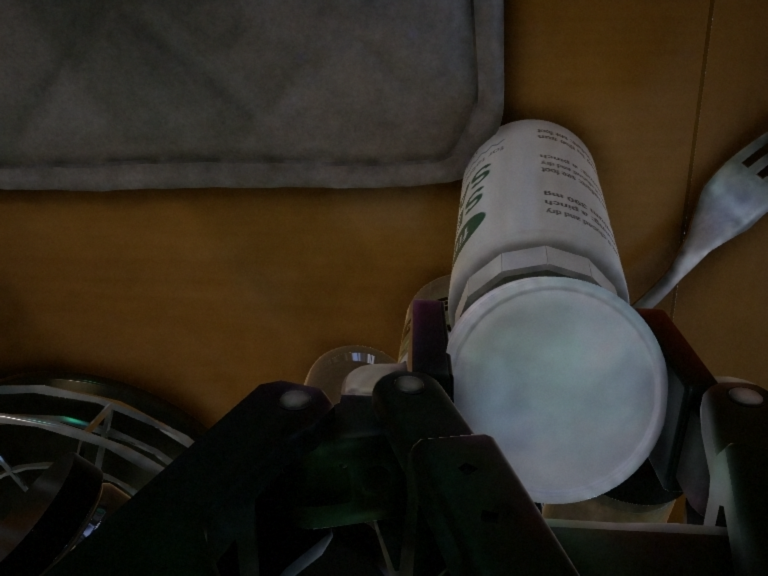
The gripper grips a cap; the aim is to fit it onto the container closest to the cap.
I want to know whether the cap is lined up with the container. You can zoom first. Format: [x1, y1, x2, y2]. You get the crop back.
[330, 206, 700, 576]
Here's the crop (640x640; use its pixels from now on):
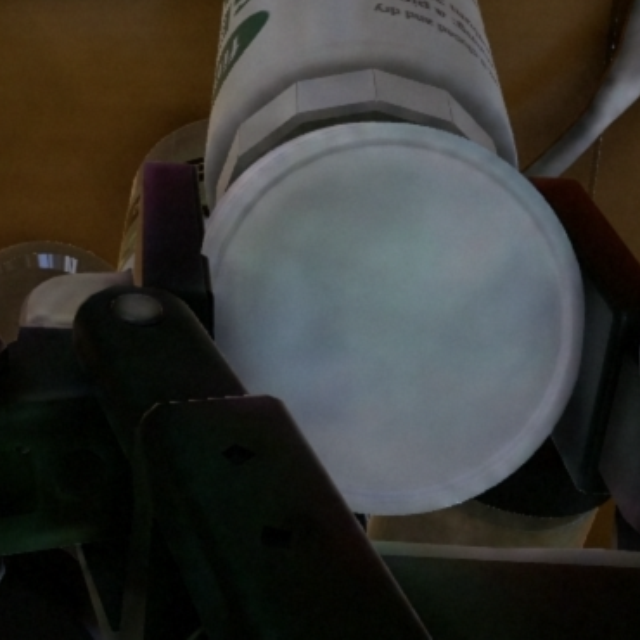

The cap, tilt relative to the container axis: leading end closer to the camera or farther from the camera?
farther

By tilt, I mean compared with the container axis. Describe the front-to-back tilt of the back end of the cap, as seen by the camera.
Leaning toward the camera

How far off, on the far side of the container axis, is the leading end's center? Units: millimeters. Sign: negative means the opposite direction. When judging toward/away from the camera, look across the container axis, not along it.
0

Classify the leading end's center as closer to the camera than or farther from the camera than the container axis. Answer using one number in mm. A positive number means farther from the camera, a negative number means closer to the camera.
0

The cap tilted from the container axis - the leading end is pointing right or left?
left

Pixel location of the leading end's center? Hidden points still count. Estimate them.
(370, 304)

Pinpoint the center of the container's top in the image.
(362, 228)

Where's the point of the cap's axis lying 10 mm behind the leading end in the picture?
(386, 317)

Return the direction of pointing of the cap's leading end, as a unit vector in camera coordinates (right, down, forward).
[0.03, -0.02, 1.00]

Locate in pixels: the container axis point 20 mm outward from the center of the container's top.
(371, 327)

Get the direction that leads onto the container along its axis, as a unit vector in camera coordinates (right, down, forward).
[0.12, -0.50, 0.86]

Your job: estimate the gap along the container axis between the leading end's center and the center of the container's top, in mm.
16 mm

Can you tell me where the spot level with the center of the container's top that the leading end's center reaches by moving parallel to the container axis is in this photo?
(363, 229)

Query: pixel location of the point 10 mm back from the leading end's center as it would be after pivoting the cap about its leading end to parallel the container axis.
(375, 360)

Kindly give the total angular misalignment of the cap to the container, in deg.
29 degrees
